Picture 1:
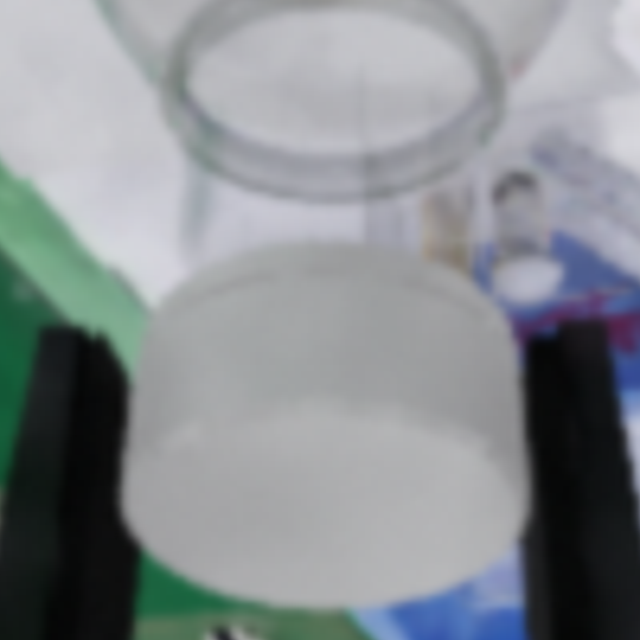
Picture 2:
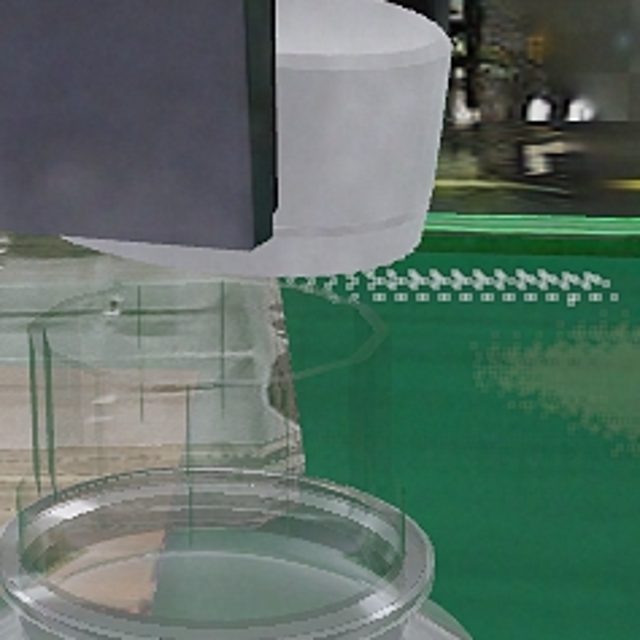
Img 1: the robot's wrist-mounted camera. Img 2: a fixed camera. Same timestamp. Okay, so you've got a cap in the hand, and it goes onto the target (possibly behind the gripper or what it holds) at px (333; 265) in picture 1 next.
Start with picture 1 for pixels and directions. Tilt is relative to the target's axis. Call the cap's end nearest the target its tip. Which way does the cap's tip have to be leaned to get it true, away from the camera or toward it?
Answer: Toward

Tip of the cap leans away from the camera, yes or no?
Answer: Yes
